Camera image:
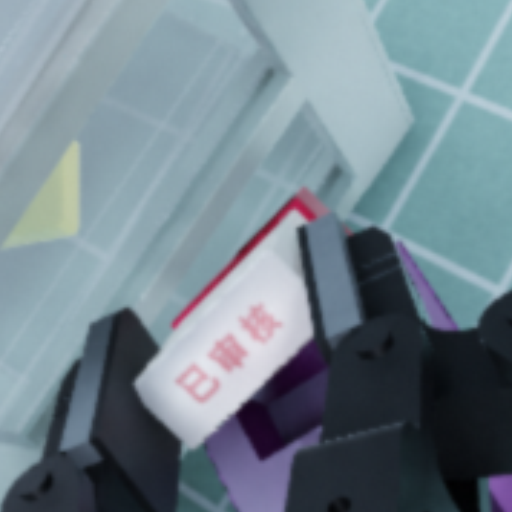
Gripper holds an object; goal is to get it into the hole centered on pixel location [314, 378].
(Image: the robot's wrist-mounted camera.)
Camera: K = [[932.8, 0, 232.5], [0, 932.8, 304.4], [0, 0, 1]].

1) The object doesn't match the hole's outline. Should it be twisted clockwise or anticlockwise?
clockwise
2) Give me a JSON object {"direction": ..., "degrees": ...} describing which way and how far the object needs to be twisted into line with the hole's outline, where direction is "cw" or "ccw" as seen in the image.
{"direction": "cw", "degrees": 11}
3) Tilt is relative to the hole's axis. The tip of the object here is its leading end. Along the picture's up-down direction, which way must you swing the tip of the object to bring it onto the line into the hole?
Downward
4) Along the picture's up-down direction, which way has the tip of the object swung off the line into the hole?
Upward
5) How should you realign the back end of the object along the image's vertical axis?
Tilt it up
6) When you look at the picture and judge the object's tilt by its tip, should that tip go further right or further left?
The tip should go further right.
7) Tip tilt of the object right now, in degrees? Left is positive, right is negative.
+10°
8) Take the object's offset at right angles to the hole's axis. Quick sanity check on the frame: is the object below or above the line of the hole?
Above
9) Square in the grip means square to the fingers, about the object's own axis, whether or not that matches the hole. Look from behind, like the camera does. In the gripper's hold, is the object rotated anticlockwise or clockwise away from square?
It's rotated anticlockwise by 20 degrees.
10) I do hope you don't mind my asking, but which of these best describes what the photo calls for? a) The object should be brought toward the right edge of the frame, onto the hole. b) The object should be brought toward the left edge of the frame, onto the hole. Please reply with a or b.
a
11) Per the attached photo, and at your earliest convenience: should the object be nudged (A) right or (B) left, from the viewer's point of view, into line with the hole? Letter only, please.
A
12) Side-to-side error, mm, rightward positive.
-6.5 mm
